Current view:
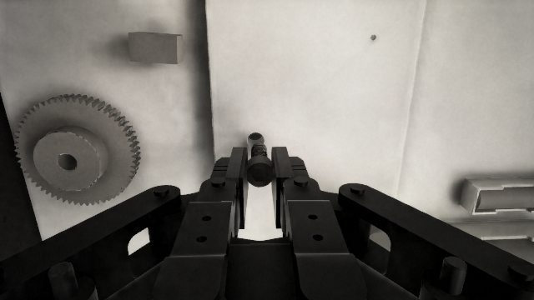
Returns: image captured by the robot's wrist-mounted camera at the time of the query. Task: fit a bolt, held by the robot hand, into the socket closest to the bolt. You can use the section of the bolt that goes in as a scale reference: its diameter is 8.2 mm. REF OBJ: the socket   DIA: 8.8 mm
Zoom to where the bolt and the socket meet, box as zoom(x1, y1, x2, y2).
zoom(190, 100, 290, 200)
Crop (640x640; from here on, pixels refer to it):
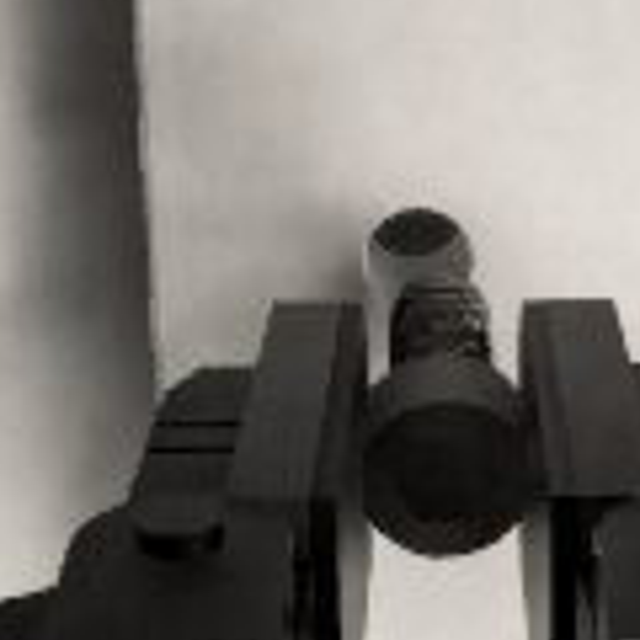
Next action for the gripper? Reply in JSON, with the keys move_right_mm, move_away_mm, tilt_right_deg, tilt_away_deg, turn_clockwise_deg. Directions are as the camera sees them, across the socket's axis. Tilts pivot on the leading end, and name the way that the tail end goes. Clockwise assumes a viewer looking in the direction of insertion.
{"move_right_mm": -1.5, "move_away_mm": -3.1, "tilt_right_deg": 1, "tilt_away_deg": -3, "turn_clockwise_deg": 0}
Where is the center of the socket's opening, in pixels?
(417, 261)
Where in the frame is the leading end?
(440, 318)
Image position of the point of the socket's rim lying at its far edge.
(422, 311)
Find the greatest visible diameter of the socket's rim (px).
107
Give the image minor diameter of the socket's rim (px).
99
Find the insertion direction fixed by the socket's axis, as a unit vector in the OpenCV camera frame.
[-0.06, -0.36, 0.93]
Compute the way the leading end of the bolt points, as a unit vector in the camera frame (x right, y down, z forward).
[-0.04, -0.41, 0.91]
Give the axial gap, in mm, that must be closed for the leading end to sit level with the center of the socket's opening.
5.7 mm
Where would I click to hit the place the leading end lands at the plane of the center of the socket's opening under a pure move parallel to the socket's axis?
(438, 294)
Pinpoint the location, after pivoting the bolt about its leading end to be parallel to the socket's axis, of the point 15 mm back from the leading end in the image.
(447, 388)
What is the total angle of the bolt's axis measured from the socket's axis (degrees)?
3
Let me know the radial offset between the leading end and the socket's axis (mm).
3.5
